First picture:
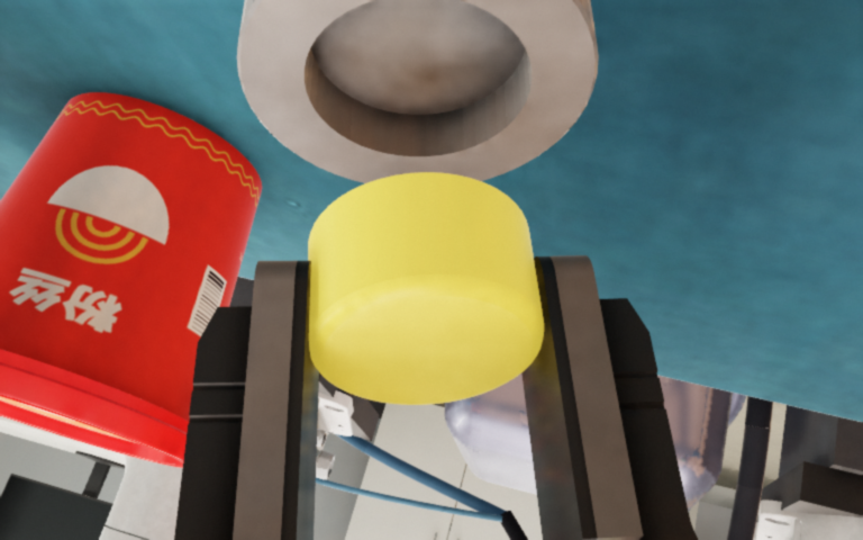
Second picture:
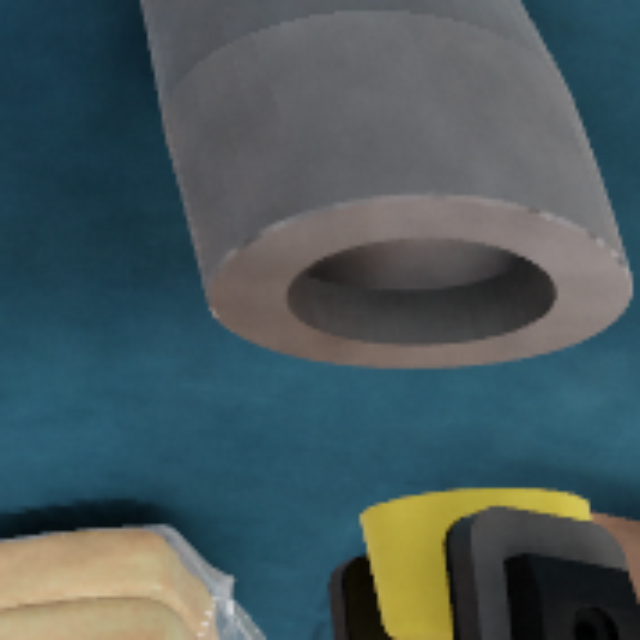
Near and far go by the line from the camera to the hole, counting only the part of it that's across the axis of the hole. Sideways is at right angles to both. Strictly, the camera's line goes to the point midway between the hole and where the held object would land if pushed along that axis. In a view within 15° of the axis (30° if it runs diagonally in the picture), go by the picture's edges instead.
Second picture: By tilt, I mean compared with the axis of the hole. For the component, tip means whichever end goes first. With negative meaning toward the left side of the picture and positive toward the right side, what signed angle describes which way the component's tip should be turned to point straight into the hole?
+2.9°
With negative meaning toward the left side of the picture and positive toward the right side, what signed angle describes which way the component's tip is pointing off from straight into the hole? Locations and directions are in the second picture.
-2.9°
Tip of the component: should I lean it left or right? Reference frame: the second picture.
Right.
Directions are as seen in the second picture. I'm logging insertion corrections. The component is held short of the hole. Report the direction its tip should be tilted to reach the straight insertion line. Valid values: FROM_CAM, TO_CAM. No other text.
FROM_CAM
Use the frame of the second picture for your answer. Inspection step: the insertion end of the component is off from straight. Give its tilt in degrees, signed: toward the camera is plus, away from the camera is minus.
5.7°
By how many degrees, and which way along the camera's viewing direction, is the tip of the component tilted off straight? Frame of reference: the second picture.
5.7° toward the camera
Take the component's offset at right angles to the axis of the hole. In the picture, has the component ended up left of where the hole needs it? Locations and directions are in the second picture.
No
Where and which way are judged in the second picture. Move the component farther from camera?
No
